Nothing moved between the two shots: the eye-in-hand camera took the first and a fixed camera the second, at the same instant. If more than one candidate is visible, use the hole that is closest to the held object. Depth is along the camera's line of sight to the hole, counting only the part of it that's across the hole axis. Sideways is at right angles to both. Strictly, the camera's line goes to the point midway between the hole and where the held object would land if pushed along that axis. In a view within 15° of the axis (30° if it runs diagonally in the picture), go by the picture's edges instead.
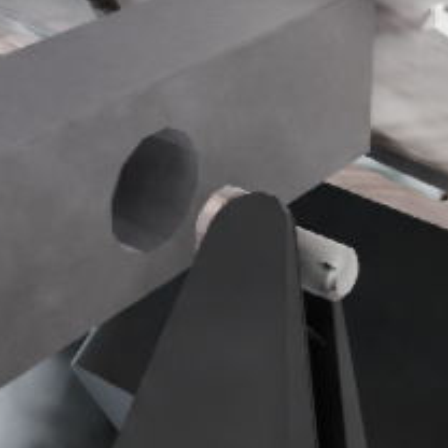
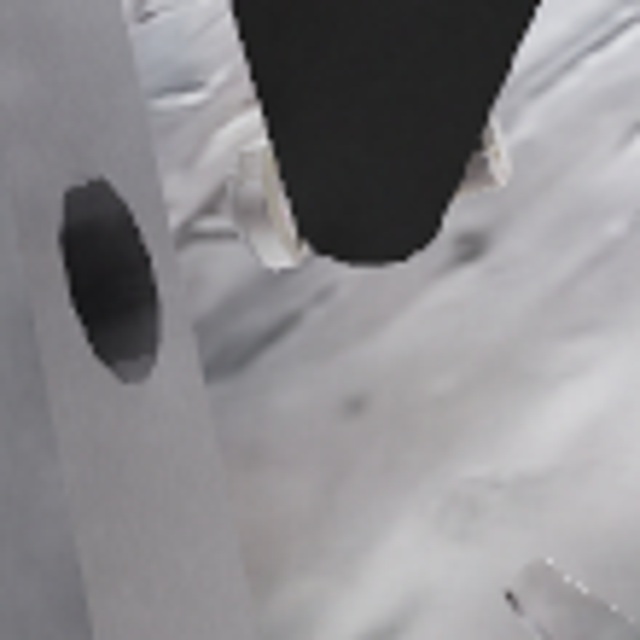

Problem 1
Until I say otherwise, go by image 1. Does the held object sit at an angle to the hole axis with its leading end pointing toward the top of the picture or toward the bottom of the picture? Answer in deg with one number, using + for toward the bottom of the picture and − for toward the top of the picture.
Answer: 0
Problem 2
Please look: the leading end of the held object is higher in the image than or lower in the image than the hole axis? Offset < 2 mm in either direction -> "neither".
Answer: neither
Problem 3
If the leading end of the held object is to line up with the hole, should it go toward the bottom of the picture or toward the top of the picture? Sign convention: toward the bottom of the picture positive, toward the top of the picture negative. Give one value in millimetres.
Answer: -0.6
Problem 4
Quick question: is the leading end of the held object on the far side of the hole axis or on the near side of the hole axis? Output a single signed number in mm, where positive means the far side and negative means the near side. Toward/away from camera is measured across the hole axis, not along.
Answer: -1.7
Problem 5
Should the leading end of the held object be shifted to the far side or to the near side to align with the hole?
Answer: Far side
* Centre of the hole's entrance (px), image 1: (156, 190)
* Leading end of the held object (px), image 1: (209, 219)
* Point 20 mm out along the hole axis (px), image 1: (317, 256)
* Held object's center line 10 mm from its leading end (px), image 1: (293, 254)
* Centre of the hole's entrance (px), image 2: (113, 276)
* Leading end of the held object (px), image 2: (240, 213)
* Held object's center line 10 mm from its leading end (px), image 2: (401, 169)
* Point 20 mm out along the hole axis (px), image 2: (432, 188)
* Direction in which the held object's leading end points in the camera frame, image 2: [-0.93, 0.27, 0.26]
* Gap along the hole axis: 8.5 mm
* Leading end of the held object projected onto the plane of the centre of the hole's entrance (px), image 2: (111, 249)
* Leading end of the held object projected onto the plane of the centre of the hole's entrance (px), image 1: (144, 192)
